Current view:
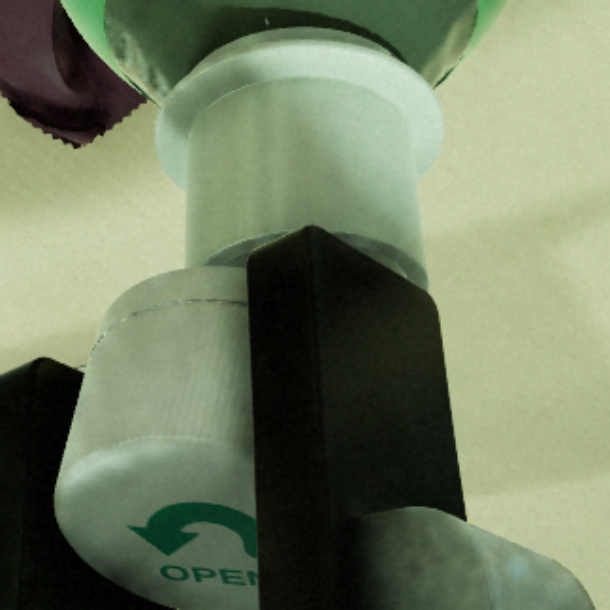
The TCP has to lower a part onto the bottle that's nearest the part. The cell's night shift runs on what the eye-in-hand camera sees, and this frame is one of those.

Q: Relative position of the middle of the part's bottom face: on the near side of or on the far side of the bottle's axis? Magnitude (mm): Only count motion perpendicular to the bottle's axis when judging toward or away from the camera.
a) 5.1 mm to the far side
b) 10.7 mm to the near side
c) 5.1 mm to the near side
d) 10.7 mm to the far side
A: a
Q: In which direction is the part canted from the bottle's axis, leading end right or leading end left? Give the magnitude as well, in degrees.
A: Right, 9°
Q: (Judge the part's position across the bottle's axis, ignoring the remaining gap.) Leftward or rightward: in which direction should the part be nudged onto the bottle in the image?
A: Rightward
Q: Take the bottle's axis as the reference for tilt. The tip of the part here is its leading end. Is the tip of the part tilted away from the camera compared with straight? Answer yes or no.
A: yes
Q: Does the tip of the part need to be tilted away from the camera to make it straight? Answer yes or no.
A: no
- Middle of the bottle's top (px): (306, 297)
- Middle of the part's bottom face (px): (240, 366)
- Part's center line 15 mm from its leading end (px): (216, 488)
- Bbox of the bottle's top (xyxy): [185, 230, 429, 354]
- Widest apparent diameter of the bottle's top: 245 px
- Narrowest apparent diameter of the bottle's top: 123 px
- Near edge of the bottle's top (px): (307, 230)
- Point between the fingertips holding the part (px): (207, 333)
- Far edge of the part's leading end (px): (240, 452)
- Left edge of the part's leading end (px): (98, 352)
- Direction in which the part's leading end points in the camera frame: [0.18, -0.67, 0.72]
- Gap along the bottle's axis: 5.1 mm
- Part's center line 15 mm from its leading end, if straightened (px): (242, 505)
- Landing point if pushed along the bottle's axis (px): (239, 323)
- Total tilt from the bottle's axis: 15°
